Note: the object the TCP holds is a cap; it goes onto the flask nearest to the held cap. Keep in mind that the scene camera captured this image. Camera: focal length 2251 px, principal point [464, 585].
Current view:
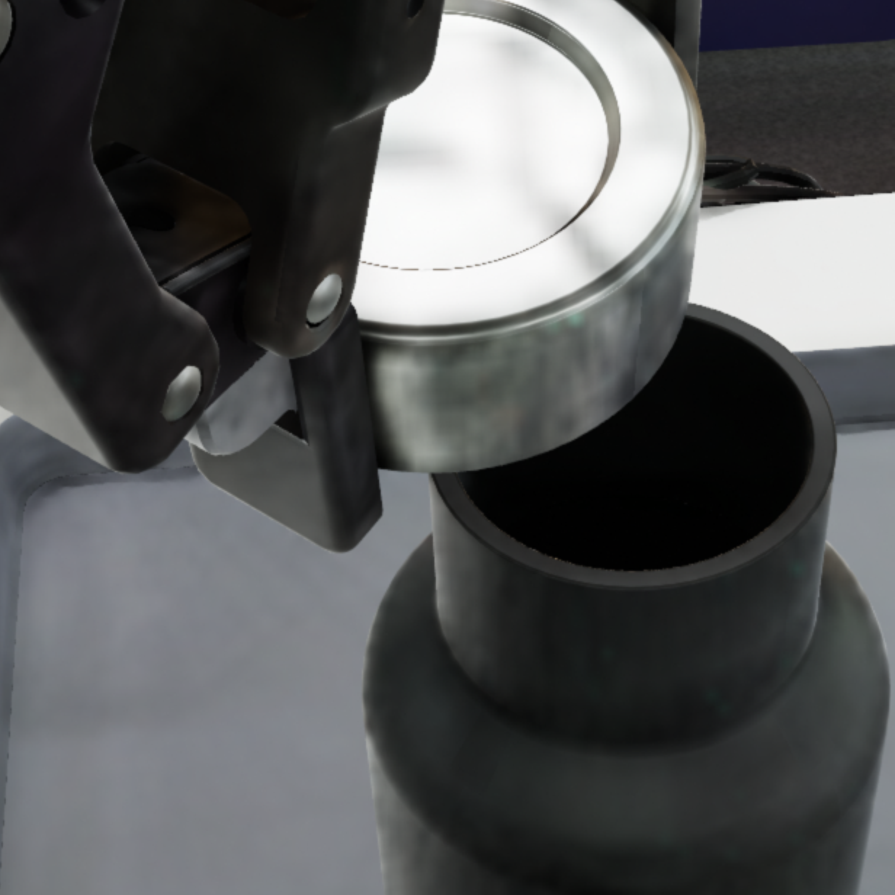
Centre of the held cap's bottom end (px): [435, 268]
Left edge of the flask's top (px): [423, 437]
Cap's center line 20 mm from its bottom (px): [430, 142]
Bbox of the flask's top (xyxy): [426, 295, 836, 588]
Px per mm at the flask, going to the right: 8.3
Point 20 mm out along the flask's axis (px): [633, 309]
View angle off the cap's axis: 41°
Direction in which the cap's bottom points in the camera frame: [0.01, 0.54, 0.84]
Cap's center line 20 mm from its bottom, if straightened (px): [425, 125]
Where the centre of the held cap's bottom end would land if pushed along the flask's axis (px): [445, 430]
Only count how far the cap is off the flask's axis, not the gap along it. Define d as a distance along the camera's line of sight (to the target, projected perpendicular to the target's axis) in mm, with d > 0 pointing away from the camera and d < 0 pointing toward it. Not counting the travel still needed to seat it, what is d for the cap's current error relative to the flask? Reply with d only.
1.2
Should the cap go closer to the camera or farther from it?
Closer
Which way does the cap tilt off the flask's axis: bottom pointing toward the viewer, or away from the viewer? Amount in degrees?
Away, 8°
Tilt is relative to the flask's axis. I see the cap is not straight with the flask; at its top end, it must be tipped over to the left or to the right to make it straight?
It must be tipped to the left.
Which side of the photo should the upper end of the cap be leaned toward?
The left.
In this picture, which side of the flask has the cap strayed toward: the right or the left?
It has strayed toward the left.
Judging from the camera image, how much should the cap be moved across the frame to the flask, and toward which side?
22.3 mm toward the right
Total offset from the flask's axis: 22.3 mm
